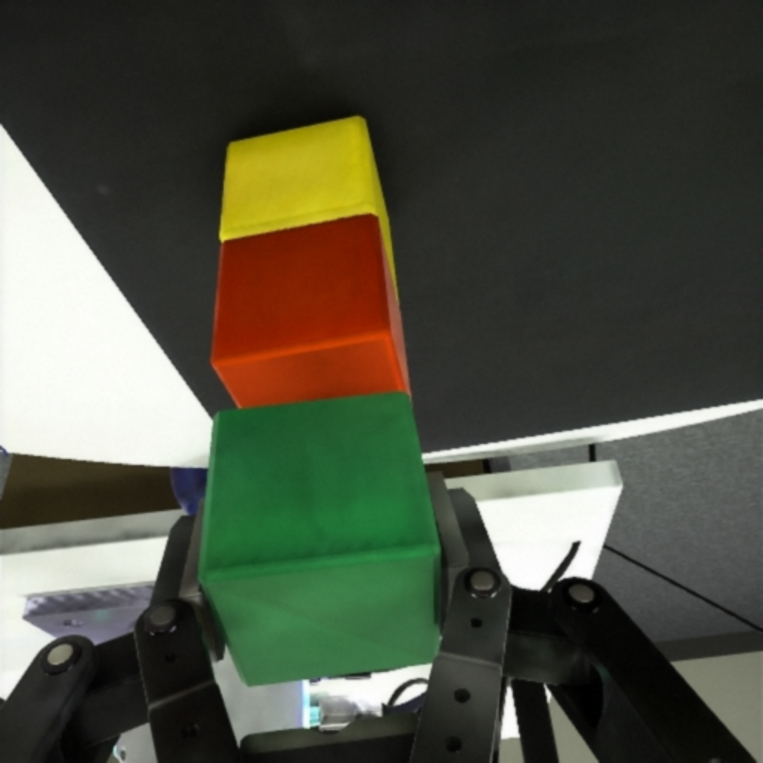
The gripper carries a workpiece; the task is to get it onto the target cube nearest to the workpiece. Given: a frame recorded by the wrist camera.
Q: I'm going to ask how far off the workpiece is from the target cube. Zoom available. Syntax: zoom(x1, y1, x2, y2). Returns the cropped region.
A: zoom(80, 250, 550, 720)
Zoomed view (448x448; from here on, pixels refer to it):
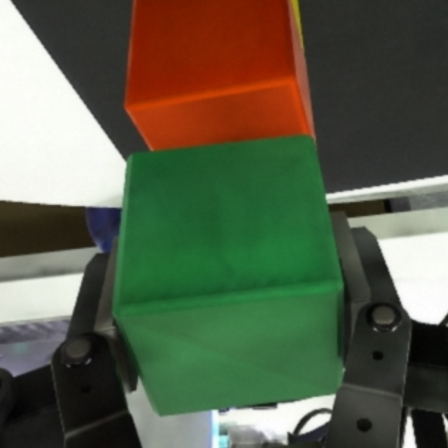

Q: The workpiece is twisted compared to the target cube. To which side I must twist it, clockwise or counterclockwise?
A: Counterclockwise

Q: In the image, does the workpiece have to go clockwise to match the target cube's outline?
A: No.

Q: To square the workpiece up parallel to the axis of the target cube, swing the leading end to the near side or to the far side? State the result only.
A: near side

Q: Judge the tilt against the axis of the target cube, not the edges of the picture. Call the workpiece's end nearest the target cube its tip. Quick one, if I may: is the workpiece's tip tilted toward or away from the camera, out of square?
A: Away

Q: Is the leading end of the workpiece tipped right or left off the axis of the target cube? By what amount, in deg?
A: left, 1°

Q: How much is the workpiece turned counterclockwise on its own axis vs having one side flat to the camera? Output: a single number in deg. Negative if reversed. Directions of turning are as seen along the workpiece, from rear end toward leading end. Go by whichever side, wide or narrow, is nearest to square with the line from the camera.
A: 4
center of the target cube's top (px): (229, 143)
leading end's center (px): (230, 201)
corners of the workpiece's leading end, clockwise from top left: (127, 149), (312, 129), (317, 244), (160, 262)
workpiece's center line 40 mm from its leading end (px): (237, 322)
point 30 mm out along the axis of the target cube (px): (231, 231)
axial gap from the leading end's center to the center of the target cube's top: 20.2 mm
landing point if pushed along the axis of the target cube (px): (228, 143)
